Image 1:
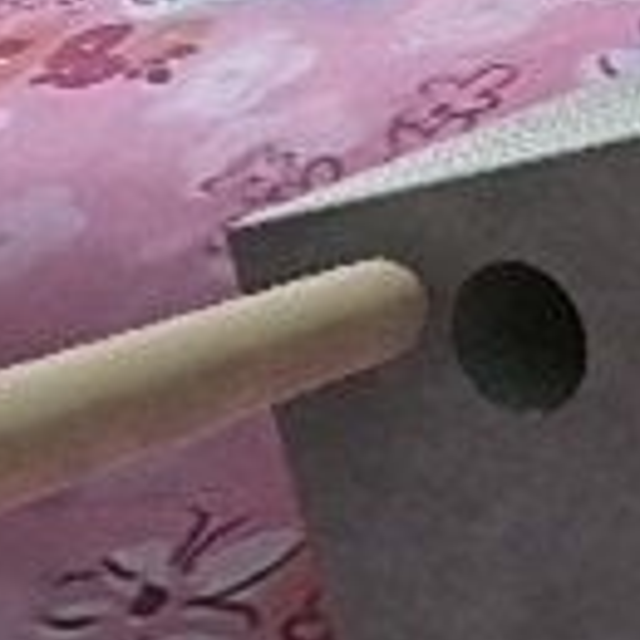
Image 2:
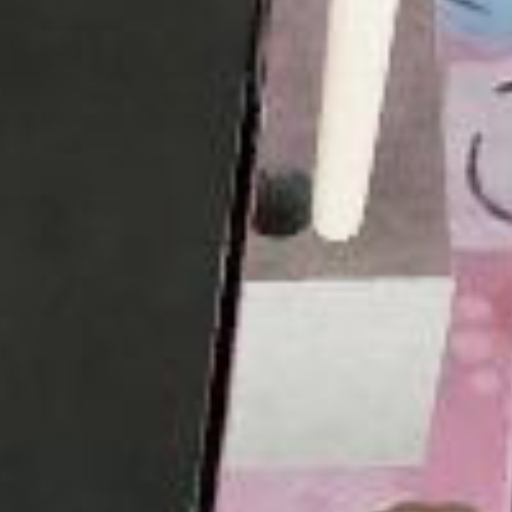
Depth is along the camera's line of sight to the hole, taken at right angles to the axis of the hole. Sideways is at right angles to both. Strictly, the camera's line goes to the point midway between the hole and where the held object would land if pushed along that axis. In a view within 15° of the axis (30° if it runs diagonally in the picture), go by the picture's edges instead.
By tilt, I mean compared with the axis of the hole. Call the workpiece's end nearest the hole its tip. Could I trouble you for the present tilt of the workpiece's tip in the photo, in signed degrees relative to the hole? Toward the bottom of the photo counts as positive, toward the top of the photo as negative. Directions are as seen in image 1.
+4°
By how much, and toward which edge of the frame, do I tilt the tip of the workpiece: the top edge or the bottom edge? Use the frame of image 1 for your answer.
4° toward the top edge
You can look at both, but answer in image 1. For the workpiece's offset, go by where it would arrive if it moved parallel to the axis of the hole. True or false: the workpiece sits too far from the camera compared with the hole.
True
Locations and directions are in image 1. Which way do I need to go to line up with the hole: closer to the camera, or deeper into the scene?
Closer to the camera.
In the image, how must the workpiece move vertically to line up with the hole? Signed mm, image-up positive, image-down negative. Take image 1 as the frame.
-4.0 mm
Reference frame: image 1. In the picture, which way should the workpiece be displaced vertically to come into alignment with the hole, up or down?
Down
